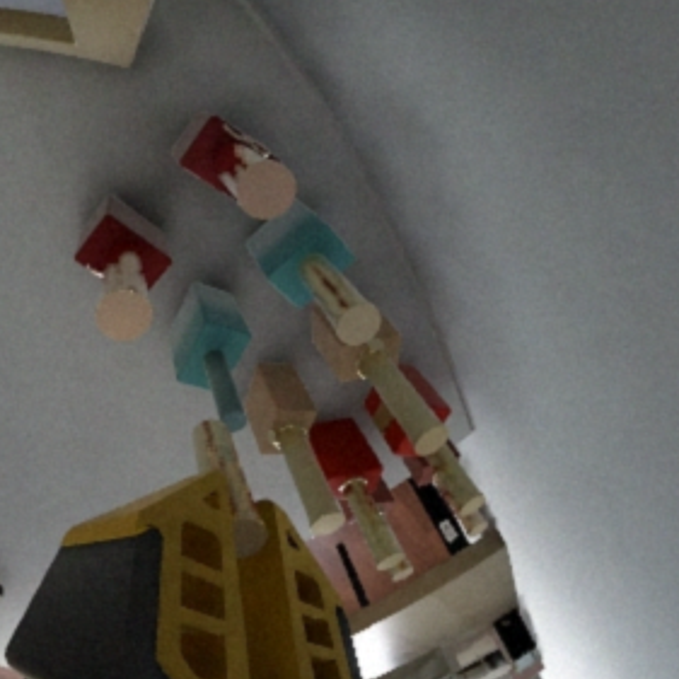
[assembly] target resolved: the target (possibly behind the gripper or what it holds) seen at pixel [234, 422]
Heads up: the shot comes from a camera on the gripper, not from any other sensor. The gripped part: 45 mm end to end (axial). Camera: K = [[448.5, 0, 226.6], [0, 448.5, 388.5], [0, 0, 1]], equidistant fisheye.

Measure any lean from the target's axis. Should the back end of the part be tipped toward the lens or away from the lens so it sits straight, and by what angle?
Away from the lens, 8.3°
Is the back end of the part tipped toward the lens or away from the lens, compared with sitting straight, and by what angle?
Toward the lens, 8.3°
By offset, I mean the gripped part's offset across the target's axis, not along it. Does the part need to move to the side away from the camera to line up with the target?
Yes
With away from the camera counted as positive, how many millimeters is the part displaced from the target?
-2.6 mm
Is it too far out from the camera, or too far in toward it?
Too far in toward the camera, 2.6 mm.
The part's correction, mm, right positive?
8.6 mm
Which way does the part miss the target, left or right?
left
